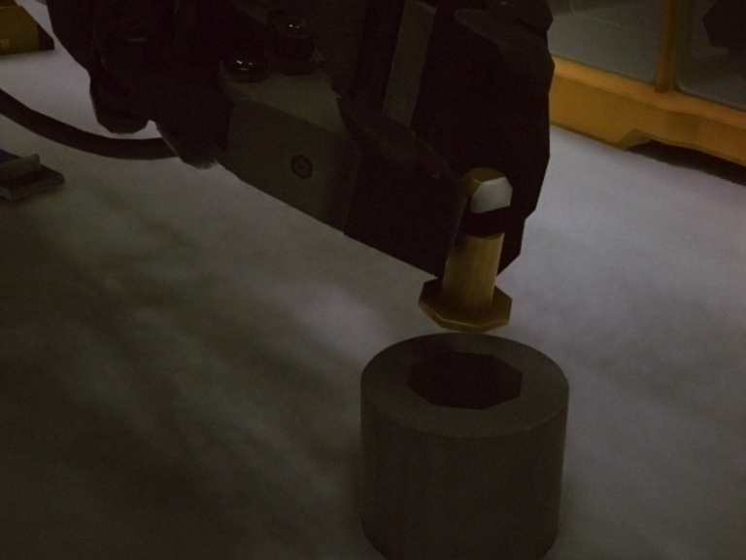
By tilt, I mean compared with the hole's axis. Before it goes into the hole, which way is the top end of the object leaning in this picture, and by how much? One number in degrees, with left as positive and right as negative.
-6°
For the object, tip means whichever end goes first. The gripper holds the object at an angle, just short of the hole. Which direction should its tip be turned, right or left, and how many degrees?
Right, 6 degrees
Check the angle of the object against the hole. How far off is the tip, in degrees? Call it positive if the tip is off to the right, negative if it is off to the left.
-6°
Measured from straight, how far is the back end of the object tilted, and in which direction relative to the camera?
6°, toward the camera
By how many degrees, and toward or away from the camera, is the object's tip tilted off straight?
6 degrees, away from the camera.
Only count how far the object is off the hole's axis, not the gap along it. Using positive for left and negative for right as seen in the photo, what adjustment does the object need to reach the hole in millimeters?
-0.6 mm
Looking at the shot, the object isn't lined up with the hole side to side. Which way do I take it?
Right
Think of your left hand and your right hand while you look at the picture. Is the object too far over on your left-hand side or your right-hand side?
It's too far over on the left-hand side.
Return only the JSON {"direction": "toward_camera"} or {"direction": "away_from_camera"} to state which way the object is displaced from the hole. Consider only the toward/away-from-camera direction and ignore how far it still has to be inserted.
{"direction": "away_from_camera"}
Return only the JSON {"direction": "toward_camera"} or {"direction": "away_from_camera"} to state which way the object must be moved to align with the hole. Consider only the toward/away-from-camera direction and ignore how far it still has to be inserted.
{"direction": "toward_camera"}
